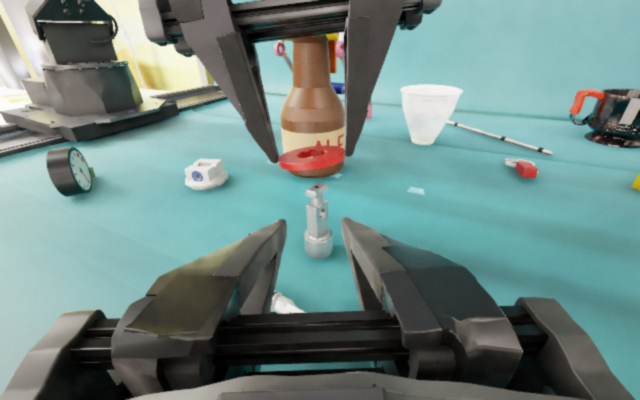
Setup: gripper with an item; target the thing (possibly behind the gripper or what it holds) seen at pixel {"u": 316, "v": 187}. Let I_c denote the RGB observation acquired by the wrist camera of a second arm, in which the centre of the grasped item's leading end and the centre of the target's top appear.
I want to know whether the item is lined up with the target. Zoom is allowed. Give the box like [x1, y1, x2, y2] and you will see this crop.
[230, 80, 350, 200]
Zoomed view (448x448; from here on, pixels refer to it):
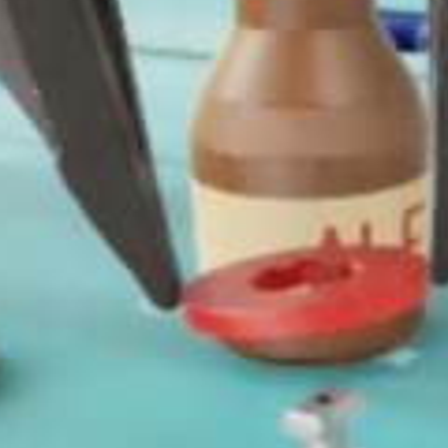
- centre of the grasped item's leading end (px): [306, 301]
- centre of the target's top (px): [323, 399]
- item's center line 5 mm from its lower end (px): [303, 273]
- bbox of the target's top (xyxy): [284, 380, 361, 420]
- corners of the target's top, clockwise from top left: [284, 409], [327, 380], [361, 390], [319, 420]
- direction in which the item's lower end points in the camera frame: [0.12, 0.91, 0.39]
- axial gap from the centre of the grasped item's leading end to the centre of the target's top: 18.3 mm
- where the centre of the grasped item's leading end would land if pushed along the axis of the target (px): [310, 394]
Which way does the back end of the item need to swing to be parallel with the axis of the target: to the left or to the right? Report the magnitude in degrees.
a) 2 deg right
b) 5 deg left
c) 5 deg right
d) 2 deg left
c
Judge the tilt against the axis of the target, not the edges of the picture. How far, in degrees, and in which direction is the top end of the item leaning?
5° to the left
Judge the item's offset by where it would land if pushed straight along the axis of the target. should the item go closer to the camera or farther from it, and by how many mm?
closer to the camera, 2.2 mm
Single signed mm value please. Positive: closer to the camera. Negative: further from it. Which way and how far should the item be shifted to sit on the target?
2.2
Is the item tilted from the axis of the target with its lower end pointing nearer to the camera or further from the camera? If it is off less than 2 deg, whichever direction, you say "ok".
nearer
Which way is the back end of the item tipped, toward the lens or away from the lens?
Away from the lens
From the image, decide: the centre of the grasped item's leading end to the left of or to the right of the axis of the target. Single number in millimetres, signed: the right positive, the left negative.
-2.3
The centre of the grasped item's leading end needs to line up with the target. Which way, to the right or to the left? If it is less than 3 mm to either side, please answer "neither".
neither
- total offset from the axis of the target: 3.2 mm
